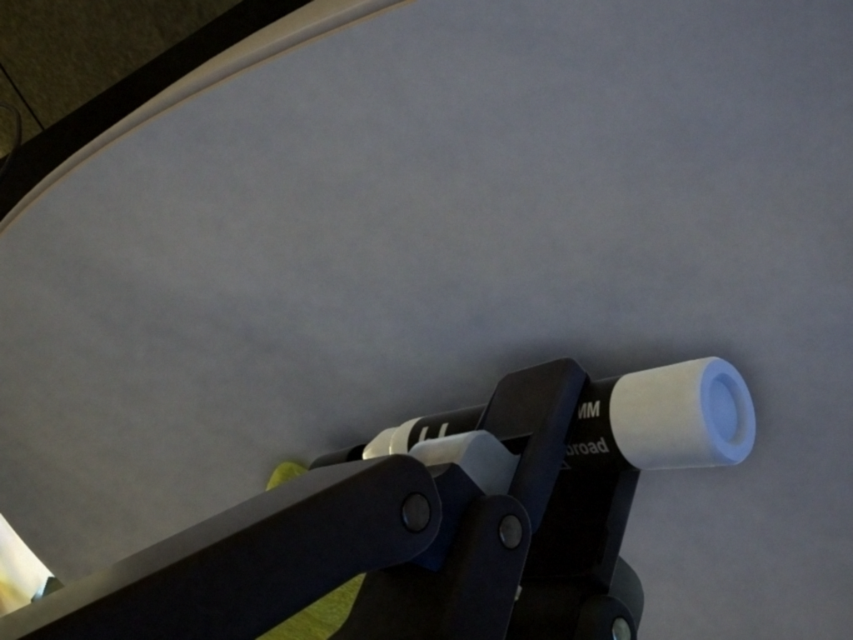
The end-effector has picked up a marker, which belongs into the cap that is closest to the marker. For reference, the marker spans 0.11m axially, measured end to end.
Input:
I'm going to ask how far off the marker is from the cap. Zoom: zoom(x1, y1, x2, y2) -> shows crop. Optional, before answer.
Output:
zoom(300, 400, 430, 530)
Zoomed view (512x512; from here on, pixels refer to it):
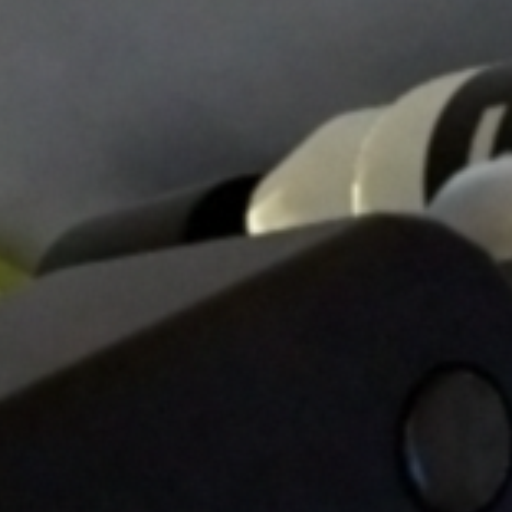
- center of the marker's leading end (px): [293, 221]
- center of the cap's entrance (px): [262, 269]
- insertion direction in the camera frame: [-0.58, 0.36, 0.73]
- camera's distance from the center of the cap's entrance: 20.9 cm
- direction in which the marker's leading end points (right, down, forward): [-0.61, 0.23, 0.76]
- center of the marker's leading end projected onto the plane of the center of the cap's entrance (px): [235, 244]
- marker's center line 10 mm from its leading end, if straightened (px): [366, 193]
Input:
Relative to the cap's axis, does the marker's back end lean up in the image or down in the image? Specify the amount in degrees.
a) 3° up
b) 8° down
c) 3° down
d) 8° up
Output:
b
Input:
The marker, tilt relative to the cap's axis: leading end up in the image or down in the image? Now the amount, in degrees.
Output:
8° up
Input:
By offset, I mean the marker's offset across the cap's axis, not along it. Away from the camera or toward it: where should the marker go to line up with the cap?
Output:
Away from it
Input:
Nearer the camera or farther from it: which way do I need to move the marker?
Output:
Farther from it.
